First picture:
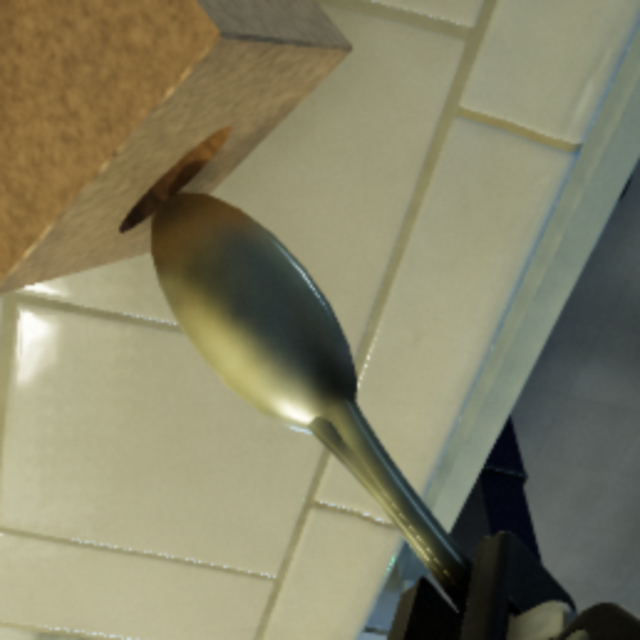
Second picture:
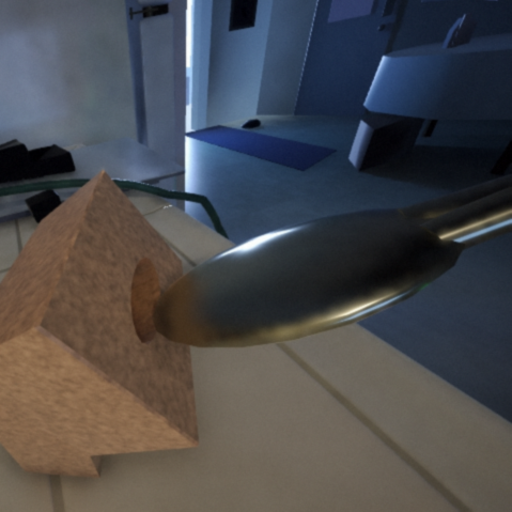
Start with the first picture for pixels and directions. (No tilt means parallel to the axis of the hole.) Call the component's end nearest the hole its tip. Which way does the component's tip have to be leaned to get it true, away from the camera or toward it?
Away

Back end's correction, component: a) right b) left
b

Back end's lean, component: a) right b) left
a

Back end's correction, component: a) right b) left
b

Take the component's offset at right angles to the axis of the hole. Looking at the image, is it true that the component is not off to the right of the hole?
Yes

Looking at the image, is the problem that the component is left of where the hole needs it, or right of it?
It's left of it.

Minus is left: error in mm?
-4 mm

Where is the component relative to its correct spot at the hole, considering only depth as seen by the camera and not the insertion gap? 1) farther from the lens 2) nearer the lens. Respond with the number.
1

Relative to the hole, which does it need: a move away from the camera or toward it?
toward
